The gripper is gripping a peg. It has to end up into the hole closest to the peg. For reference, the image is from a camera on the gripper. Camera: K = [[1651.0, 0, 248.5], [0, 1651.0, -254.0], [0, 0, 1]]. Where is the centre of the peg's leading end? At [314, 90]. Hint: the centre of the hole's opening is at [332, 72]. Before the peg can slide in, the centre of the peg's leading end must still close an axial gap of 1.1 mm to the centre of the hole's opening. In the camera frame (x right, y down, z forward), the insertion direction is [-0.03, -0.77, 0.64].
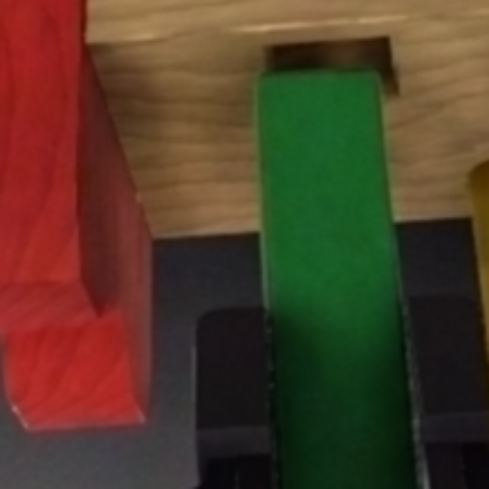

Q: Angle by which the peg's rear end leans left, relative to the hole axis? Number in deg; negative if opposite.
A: -0.6
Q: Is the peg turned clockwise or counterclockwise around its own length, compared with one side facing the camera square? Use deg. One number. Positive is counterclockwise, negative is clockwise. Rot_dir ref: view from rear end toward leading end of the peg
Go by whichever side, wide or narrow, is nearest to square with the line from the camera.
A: -3.9
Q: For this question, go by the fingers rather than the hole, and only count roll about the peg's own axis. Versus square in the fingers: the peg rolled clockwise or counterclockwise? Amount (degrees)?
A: 2.7 deg clockwise
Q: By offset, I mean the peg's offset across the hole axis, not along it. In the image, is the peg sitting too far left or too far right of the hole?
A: Left
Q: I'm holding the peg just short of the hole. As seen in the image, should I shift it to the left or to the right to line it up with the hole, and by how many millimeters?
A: To the right, 2.4 mm
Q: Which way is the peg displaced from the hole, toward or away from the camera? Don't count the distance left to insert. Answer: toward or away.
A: away
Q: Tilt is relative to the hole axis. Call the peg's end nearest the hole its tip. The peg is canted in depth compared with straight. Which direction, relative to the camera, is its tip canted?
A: Toward the camera
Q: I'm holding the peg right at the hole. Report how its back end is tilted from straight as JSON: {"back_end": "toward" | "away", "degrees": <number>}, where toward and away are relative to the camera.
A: {"back_end": "away", "degrees": 5.9}
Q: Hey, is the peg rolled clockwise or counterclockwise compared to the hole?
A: clockwise
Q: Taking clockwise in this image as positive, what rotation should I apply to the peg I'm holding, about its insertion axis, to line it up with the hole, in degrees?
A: -5.4°
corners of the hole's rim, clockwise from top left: [264, 46], [394, 36], [397, 97], [274, 106]
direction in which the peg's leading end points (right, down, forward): [-0.05, -0.83, 0.55]
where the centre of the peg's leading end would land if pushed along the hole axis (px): [314, 82]
